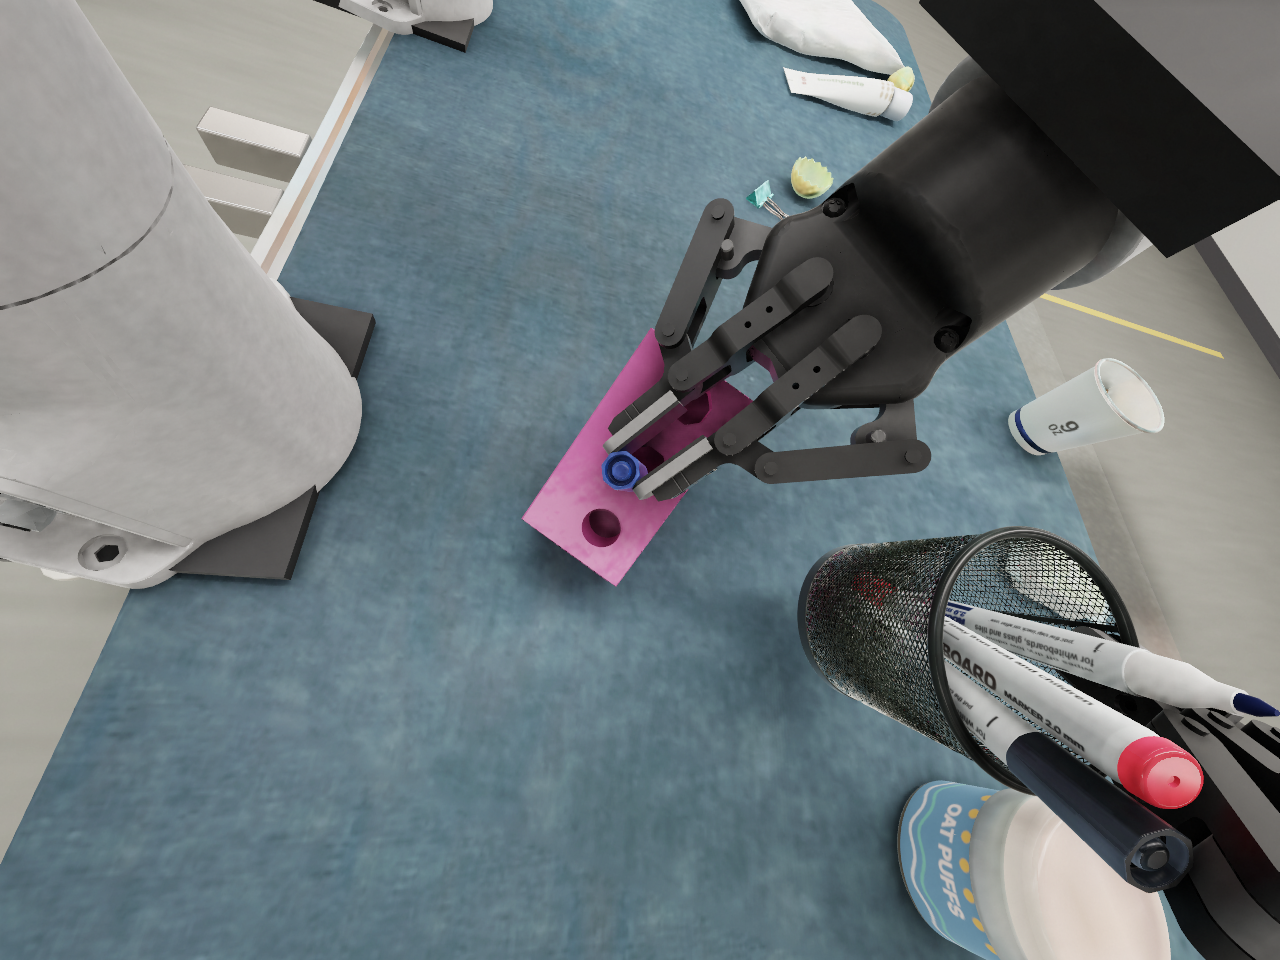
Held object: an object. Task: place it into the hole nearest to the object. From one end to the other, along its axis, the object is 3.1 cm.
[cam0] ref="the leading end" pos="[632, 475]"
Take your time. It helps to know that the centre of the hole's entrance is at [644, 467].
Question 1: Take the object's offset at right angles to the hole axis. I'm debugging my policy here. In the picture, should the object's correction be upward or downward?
Upward

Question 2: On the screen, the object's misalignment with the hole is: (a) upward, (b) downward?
(b) downward

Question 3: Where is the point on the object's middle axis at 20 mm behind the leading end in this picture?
[625, 472]

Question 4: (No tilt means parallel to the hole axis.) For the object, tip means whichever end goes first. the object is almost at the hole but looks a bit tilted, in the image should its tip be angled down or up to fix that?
its tip should be angled up.

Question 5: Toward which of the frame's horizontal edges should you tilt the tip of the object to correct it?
Toward the top edge

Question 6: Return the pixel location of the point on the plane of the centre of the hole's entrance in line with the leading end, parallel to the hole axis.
[633, 475]

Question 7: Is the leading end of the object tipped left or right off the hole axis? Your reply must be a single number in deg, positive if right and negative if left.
3

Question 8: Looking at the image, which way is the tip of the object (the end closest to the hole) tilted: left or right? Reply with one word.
right

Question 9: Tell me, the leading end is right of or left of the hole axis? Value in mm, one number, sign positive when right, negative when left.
-5.6

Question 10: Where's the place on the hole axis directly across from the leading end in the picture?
[644, 468]

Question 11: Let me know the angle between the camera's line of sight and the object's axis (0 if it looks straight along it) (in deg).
10
